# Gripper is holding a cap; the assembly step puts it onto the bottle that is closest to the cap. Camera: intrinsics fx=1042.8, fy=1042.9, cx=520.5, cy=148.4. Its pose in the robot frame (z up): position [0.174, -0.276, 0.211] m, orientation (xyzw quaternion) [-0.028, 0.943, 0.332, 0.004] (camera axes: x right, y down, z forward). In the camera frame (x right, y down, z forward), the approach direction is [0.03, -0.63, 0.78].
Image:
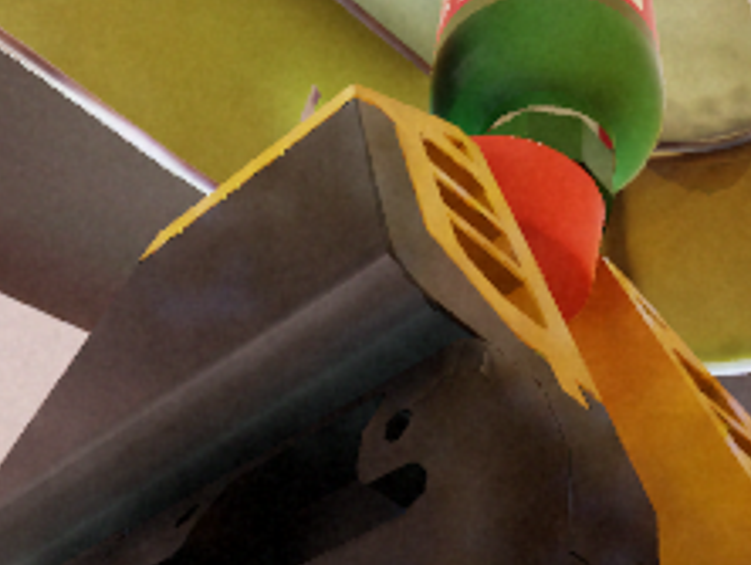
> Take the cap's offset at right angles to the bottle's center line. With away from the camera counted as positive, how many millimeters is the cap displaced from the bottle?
-6 mm

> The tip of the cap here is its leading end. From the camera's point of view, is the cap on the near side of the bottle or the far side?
The near side.

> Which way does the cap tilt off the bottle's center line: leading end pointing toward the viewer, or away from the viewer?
toward

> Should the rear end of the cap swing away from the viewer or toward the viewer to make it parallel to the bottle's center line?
toward

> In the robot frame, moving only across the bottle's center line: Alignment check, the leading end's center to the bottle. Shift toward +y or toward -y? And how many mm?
6 mm +y

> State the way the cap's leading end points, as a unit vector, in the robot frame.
[-0.15, -0.14, -0.98]

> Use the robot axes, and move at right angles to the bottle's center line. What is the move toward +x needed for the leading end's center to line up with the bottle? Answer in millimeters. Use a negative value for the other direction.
-5

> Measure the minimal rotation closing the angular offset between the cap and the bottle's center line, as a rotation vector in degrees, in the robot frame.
[8, -9, 0]

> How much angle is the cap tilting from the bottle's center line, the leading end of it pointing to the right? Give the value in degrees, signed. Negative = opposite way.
9

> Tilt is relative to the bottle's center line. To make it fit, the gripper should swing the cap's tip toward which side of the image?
Left

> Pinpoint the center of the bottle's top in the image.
[541, 209]

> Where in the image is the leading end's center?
[510, 199]

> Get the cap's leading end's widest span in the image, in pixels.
188

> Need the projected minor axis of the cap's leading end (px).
120

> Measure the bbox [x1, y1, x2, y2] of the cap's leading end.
[419, 132, 604, 259]

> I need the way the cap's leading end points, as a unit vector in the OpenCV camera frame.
[0.19, -0.71, 0.68]

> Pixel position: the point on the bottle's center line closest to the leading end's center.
[541, 231]

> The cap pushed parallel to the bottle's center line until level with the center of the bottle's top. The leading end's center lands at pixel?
[512, 178]
